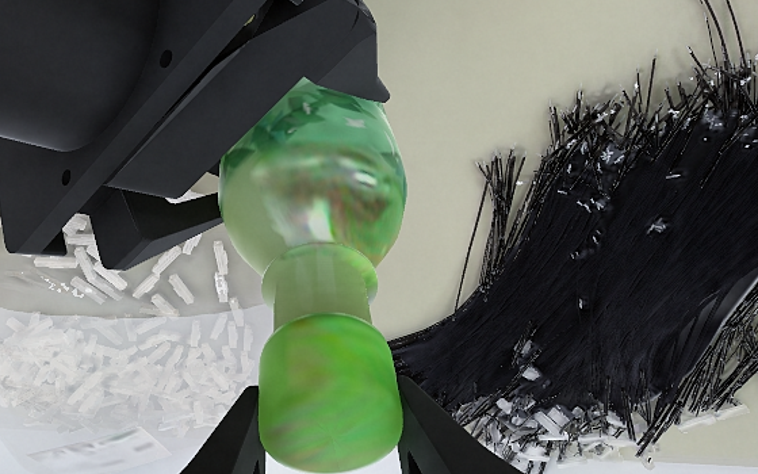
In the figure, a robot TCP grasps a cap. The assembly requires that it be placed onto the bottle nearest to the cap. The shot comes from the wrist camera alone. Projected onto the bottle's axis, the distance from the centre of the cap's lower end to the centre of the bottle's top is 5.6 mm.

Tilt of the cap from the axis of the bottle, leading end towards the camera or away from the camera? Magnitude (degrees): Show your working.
Leading end at (325, 359)
10 mm back along its center line: (328, 396)
If it were straight, that would be at (327, 399)
The difference has a component of 2.6 px towards the camera
At about 2.66 px/mm, that's 2.6 / 2.66 = 1.0 mm
Its tail end leans asin(1.0 / 10) = 6° that way, so its leading end points away from the camera
Answer: 6° away

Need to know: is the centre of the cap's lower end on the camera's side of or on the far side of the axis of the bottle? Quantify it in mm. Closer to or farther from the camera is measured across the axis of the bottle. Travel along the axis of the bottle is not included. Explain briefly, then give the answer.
Leading end at (325, 359), bottle at (323, 341)
Gap along the axis ≈ 5.6 mm
Pushed straight on, it lands at (323, 339)
Its miss has a component of 1.9 px towards the camera
Scale that way ≈ 2.66 px/mm
Offset = 1.9 / 2.66 = 0.7 mm
Answer: 0.7 mm to the camera's side
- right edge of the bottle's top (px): (374, 338)
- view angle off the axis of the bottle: 52°
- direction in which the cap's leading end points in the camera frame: [-0.04, -0.51, 0.86]
